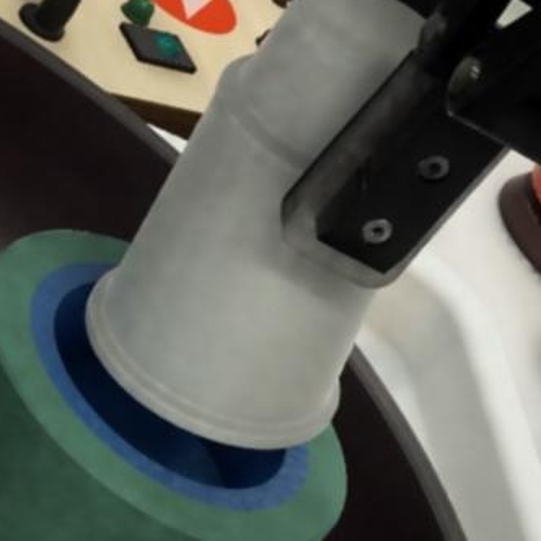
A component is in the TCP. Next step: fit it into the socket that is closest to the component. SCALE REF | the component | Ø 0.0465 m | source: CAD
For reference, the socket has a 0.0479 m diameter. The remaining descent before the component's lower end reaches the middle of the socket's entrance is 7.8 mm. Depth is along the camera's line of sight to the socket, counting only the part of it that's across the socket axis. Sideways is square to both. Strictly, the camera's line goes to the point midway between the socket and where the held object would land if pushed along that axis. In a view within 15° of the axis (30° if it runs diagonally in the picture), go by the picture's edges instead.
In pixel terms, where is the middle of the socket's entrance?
(171, 382)
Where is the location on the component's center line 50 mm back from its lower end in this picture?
(326, 127)
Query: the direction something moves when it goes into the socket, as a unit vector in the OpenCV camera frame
[-0.54, 0.70, 0.46]
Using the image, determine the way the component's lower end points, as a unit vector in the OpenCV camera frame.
[-0.37, 0.78, 0.50]
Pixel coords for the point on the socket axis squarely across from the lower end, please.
(196, 352)
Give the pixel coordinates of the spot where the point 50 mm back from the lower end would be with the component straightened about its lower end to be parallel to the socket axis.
(378, 151)
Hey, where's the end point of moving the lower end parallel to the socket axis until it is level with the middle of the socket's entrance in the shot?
(185, 387)
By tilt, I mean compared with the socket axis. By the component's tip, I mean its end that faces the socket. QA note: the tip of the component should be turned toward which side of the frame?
Left
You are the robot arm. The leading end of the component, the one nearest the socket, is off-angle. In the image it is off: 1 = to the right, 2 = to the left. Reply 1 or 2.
1
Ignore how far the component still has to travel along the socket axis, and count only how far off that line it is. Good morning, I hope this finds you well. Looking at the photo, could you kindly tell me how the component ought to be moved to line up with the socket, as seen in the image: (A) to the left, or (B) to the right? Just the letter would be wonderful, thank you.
A
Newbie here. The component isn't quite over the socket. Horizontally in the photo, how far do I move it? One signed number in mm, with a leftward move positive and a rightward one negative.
+2.4 mm
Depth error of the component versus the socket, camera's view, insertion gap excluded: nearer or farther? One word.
farther
